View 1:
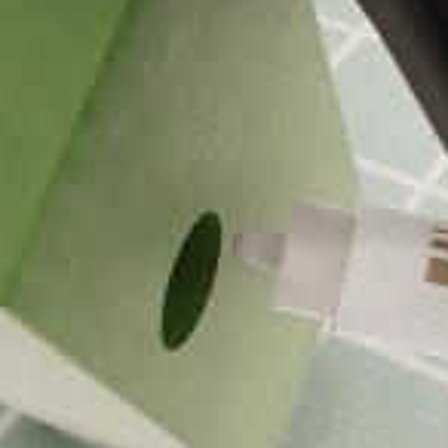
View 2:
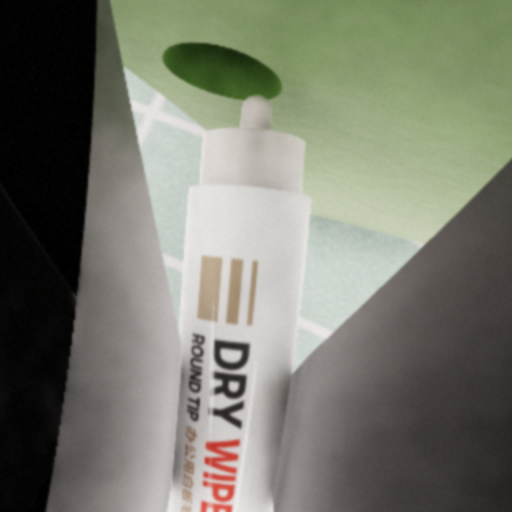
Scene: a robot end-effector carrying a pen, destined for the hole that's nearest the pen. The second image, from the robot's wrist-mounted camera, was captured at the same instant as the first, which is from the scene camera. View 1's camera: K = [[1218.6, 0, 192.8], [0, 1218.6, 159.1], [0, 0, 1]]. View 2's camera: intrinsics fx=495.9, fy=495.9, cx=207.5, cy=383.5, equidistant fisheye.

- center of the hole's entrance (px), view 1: (192, 281)
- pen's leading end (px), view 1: (233, 241)
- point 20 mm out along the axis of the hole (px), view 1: (358, 333)
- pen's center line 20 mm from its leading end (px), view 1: (404, 278)
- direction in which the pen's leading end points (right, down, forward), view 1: [-0.97, -0.20, 0.11]
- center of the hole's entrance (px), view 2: (221, 73)
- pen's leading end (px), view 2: (258, 95)
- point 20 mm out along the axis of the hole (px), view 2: (177, 207)
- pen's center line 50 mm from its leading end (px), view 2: (225, 458)
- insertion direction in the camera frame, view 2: [0.29, -0.94, -0.19]
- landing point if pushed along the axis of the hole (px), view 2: (263, 78)
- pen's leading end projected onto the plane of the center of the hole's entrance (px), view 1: (212, 235)
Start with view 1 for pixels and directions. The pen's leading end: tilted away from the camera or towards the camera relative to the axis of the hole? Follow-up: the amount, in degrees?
towards, 12.6°
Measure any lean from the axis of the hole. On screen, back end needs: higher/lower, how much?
Lower, 5.0°
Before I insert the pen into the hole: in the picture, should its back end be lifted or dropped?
Dropped
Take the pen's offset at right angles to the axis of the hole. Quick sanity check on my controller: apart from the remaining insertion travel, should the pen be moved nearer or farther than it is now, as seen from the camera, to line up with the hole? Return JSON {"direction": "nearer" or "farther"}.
{"direction": "nearer"}
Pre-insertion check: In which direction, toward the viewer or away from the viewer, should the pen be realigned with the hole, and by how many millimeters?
Toward the viewer, 2.0 mm
